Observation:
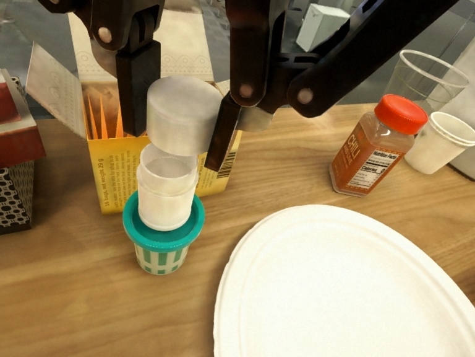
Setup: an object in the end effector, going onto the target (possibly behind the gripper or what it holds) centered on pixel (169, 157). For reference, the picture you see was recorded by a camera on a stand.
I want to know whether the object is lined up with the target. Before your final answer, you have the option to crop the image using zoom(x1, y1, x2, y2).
zoom(110, 50, 280, 220)
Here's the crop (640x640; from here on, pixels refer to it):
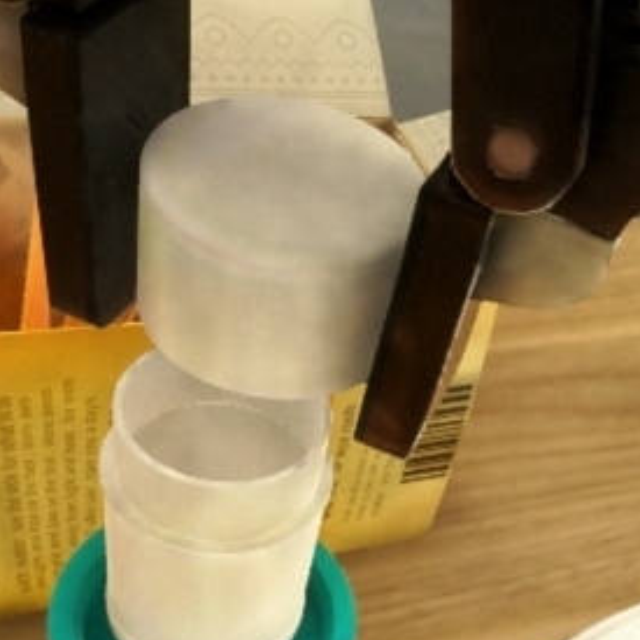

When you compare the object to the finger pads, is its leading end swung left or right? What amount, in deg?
0 deg

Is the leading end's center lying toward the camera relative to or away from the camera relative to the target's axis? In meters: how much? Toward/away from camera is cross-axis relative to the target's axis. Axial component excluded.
Toward, 0.0017 m
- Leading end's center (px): (274, 307)
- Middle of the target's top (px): (225, 404)
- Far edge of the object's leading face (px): (280, 228)
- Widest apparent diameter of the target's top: 220 px
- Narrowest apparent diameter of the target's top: 150 px
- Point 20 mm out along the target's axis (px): (234, 290)
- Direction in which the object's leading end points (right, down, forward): [-0.24, 0.65, 0.72]
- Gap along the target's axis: 0.0196 m
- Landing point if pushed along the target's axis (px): (261, 417)
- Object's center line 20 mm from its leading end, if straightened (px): (290, 166)
